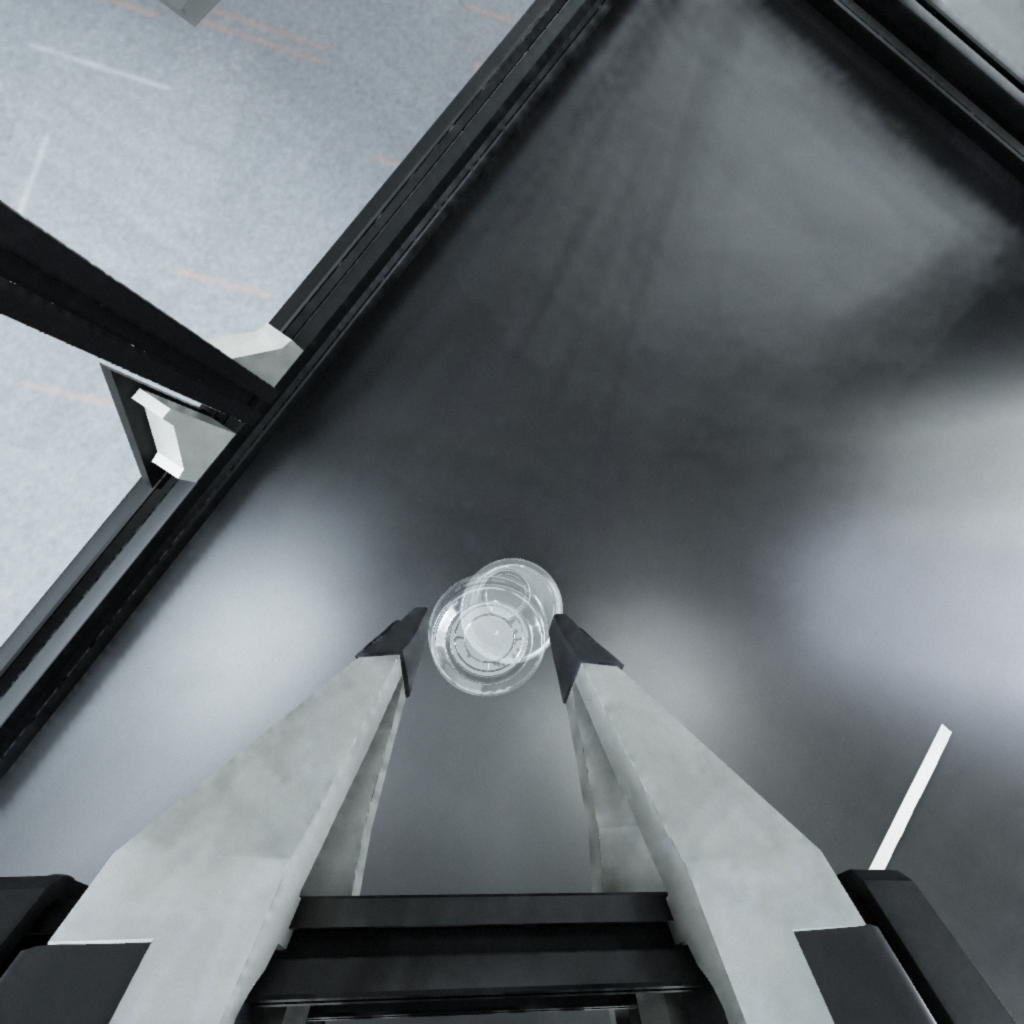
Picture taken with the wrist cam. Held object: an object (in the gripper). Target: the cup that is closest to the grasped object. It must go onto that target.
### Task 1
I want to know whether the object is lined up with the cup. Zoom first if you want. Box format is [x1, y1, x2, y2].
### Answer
[350, 540, 600, 790]
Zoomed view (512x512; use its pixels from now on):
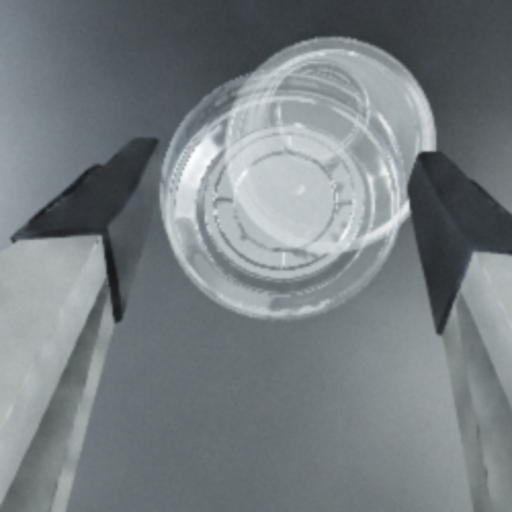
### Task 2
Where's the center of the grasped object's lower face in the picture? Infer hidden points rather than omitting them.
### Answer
[284, 190]
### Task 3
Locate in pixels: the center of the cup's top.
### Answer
[332, 145]
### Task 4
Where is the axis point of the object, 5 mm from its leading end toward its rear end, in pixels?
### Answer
[284, 202]
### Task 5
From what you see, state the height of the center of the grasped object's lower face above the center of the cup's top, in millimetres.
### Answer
7 mm
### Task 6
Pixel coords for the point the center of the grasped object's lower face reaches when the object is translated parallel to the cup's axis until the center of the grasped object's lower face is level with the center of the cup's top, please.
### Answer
[283, 179]
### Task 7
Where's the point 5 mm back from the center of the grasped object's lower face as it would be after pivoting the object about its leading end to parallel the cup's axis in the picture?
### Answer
[285, 199]
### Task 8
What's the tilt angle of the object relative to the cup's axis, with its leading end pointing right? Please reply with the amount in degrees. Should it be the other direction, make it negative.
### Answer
3
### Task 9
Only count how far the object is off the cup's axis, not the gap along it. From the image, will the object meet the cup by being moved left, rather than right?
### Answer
No
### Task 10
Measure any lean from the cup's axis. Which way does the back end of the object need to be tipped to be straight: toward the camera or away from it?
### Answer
The back end needs to be tipped toward the camera.
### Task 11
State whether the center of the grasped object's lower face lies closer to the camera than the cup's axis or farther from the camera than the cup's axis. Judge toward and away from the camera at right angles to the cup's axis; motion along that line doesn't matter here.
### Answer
farther
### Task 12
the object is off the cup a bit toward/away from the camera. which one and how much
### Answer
away, 4 mm
